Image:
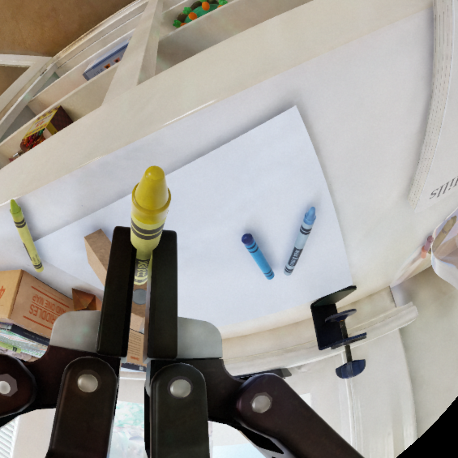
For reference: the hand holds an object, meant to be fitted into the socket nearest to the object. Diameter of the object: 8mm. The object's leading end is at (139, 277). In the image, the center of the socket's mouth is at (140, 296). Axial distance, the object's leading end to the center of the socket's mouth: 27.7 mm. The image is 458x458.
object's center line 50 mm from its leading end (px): (143, 245)
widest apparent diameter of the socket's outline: 16 px
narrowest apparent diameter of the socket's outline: 14 px
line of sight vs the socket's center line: 20 degrees
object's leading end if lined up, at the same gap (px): (144, 277)
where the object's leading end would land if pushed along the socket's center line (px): (135, 296)
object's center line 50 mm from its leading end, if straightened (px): (149, 214)
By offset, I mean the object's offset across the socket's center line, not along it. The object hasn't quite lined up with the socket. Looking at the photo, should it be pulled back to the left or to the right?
It should be pulled back to the right.
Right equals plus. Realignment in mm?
2.4 mm
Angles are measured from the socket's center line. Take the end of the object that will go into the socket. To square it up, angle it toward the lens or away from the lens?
Toward the lens
